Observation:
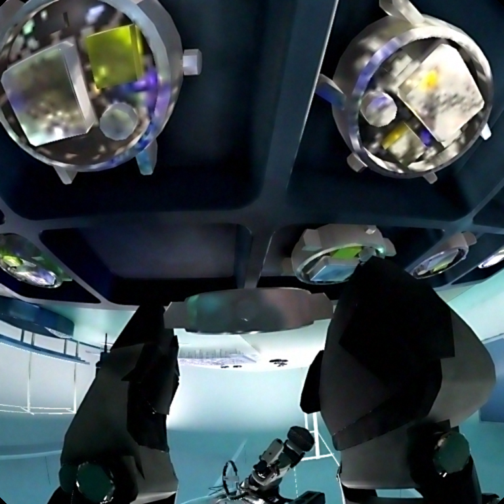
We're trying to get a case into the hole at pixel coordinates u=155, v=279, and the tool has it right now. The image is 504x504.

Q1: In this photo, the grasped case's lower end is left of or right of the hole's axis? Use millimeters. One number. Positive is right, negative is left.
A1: 29.1
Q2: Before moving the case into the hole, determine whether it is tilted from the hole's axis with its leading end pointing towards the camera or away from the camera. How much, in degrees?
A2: Towards, 13 degrees
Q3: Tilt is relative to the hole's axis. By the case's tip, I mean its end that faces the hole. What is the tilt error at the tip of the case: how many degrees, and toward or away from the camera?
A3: 13° toward the camera
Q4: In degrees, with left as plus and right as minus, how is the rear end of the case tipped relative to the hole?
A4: -3°
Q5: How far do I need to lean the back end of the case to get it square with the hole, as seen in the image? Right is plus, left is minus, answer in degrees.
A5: -3°
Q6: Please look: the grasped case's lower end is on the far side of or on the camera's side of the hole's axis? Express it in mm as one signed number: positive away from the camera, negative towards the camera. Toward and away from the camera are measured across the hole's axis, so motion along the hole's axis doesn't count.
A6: -13.5
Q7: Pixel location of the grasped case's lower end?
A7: [247, 295]
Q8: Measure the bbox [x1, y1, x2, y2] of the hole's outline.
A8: [32, 223, 254, 305]
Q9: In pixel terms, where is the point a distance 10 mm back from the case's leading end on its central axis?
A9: [249, 330]
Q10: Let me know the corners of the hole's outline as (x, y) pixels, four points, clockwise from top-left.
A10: [32, 231], [254, 223], [240, 305], [113, 304]
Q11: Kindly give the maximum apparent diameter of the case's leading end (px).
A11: 127 px
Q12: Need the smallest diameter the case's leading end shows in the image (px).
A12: 14 px
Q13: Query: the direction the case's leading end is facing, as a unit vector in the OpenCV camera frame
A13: [-0.06, -0.96, 0.27]
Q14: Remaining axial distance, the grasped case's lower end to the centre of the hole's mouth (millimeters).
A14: 9.4 mm
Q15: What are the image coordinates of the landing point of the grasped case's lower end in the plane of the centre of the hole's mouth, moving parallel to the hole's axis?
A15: [245, 265]
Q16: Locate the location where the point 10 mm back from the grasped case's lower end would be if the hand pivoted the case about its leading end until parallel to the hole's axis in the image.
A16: [249, 329]
